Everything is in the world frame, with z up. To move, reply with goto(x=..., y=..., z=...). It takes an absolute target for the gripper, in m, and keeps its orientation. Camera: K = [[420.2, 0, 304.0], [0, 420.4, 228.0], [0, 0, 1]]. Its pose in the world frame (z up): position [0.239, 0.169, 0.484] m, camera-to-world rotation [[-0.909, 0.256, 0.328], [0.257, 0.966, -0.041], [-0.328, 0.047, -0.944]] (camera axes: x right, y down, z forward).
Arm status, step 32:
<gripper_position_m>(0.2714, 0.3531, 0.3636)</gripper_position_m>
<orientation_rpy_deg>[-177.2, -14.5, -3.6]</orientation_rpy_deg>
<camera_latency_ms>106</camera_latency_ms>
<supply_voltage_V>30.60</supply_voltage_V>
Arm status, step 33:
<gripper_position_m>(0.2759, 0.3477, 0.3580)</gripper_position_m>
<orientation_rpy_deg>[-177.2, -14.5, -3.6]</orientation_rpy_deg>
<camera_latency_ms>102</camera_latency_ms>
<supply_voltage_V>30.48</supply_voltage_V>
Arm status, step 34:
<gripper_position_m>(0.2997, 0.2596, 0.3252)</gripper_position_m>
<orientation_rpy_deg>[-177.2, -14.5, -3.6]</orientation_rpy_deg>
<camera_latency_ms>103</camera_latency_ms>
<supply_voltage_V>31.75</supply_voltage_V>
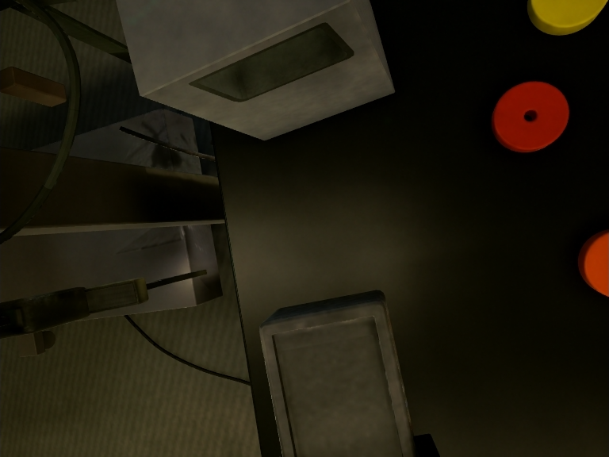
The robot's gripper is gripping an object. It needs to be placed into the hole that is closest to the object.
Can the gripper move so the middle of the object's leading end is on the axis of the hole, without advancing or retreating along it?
goto(x=0.2933, y=0.2596, z=0.3271)
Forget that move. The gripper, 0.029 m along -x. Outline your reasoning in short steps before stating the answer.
Now at (0.2997, 0.2596, 0.3252)
Move by (-0.0290, 0.0000, 0.0000)
x: 0.2997 - 0.0290 = 0.2707
y: 0.2596 + 0.0000 = 0.2596
z: 0.3252 + 0.0000 = 0.3252
Answer: goto(x=0.2707, y=0.2596, z=0.3252)
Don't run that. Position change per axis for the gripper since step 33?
(0.0238, -0.0881, -0.0328)
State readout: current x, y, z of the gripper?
(0.2997, 0.2596, 0.3252)
